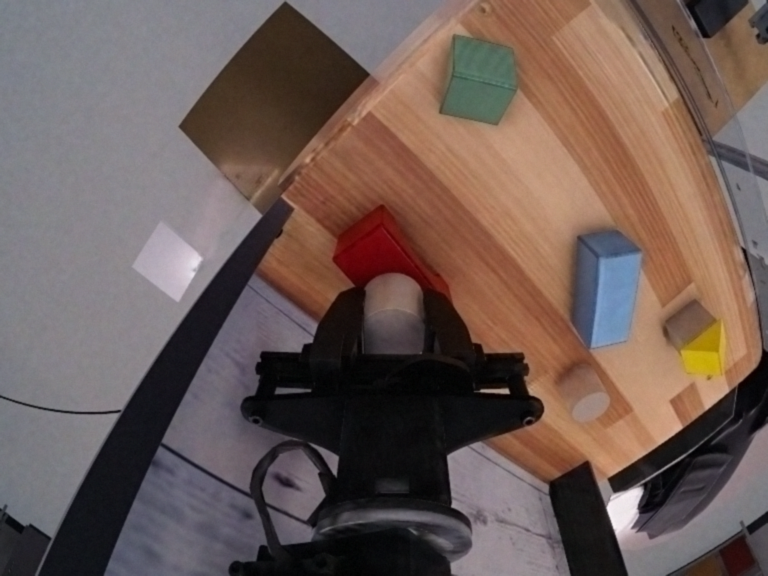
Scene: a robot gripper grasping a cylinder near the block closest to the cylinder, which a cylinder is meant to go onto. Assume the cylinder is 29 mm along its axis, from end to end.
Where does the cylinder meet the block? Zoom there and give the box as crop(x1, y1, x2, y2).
crop(280, 190, 520, 430)
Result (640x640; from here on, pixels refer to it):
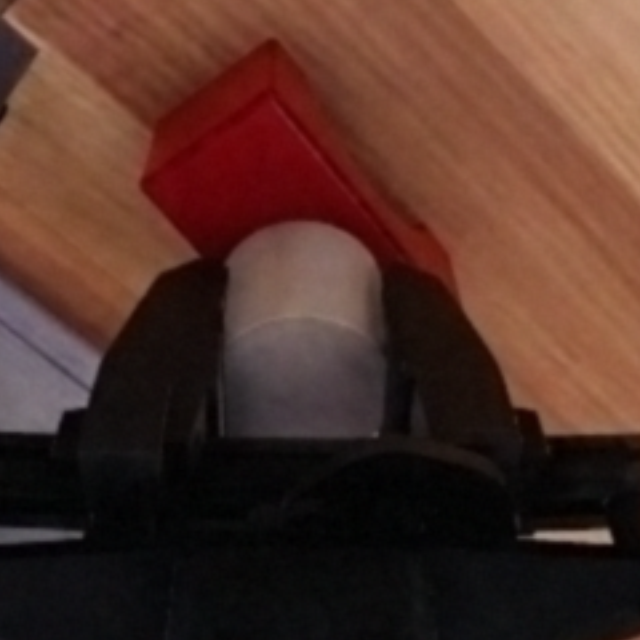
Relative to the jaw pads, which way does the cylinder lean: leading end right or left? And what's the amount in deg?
0.0°
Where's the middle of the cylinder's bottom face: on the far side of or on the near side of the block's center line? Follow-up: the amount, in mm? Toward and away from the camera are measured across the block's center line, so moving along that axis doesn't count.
far side, 3.4 mm
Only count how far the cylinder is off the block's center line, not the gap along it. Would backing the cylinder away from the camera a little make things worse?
Yes
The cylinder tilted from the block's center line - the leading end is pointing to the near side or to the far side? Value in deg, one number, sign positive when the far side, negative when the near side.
-0.9
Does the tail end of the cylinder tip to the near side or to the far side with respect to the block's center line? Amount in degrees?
far side, 0.9°
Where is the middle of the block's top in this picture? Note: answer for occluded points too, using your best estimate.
(310, 264)
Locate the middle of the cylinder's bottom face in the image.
(300, 291)
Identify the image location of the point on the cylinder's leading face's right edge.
(382, 289)
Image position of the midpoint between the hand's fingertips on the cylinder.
(300, 313)
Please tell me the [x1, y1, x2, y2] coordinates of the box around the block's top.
[133, 87, 472, 413]
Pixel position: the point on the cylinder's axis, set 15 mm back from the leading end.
(300, 340)
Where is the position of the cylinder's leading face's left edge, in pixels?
(218, 292)
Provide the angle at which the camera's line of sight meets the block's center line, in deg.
30.2°
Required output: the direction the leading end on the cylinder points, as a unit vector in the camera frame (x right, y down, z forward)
[0.02, -0.51, 0.86]
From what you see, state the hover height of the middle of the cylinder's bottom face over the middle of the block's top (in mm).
3.2 mm
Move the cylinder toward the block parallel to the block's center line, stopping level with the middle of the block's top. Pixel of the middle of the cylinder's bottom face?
(300, 281)
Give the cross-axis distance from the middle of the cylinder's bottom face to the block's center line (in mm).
3.9 mm
